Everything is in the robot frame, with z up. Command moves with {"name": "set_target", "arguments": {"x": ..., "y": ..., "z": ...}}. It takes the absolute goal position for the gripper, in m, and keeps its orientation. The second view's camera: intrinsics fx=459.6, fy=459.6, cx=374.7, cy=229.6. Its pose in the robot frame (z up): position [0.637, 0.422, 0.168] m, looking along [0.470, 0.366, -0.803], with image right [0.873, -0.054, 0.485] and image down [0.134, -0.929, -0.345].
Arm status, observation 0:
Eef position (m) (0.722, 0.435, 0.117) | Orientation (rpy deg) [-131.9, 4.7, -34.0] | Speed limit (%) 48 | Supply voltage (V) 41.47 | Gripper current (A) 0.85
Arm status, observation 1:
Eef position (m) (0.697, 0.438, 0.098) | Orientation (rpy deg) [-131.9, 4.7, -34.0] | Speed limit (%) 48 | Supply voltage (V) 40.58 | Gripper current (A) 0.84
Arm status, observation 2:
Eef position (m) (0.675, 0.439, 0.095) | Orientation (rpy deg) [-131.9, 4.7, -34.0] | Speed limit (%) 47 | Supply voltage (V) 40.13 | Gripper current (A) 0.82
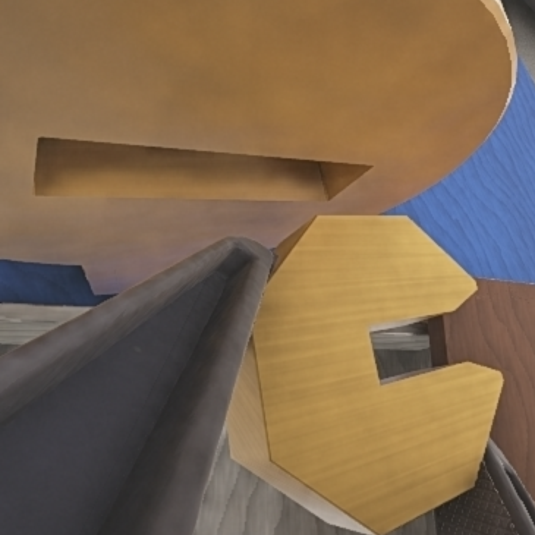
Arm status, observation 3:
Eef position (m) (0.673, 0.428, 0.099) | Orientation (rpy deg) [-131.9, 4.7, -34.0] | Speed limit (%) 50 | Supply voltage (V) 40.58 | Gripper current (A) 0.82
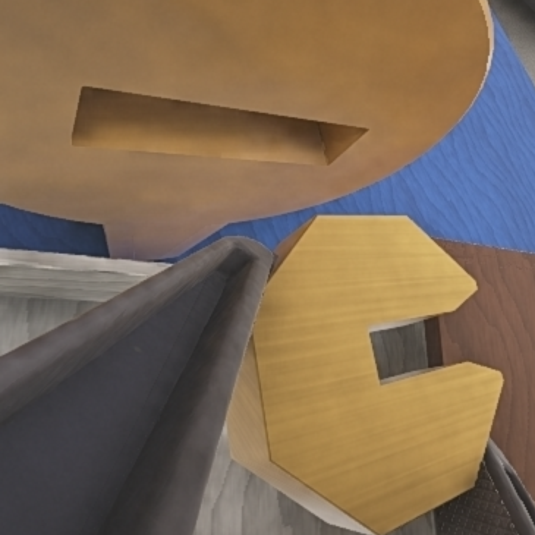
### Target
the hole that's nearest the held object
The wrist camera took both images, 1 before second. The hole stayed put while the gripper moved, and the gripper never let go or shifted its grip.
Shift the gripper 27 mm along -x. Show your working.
Now at (0.673, 0.428, 0.099)
Move by (-0.027, 0.000, 0.000)
x: 0.673 - 0.027 = 0.646
y: 0.428 + 0.000 = 0.428
z: 0.099 + 0.000 = 0.099
Final answer: {"name": "set_target", "arguments": {"x": 0.646, "y": 0.428, "z": 0.099}}
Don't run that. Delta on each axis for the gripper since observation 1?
(-0.024, -0.010, 0.001)
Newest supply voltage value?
40.58 V
